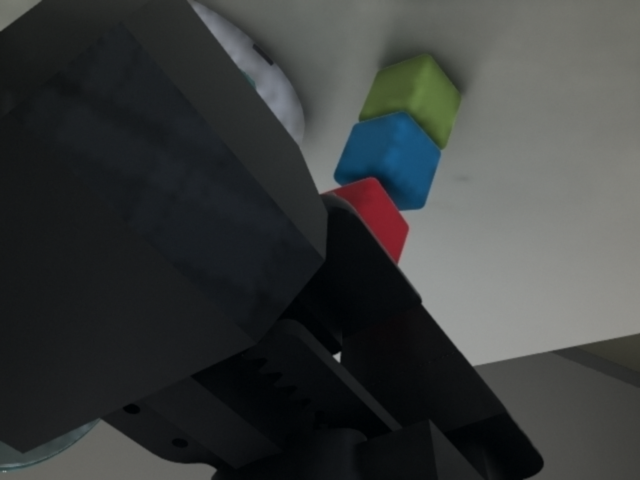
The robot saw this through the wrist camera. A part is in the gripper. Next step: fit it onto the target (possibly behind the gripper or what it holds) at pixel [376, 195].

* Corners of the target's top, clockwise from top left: (330, 179), (382, 171), (423, 211), (371, 215)
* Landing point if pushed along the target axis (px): (371, 186)
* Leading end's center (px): (362, 209)
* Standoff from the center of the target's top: 9.4 mm
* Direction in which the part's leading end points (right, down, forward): [0.34, -0.71, 0.62]
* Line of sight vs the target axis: 63°
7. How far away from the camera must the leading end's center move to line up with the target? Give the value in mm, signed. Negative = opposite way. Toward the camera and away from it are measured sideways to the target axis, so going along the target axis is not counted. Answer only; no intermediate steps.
5.2
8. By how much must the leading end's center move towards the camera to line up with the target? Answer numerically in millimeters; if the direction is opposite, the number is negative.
-5.2
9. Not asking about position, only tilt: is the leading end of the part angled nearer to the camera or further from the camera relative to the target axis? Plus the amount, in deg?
19° further
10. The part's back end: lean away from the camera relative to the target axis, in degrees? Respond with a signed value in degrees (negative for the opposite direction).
-19
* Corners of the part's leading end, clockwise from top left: (314, 193), (375, 173), (412, 226), (352, 240)
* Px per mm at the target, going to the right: 2.8
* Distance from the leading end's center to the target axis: 5.9 mm
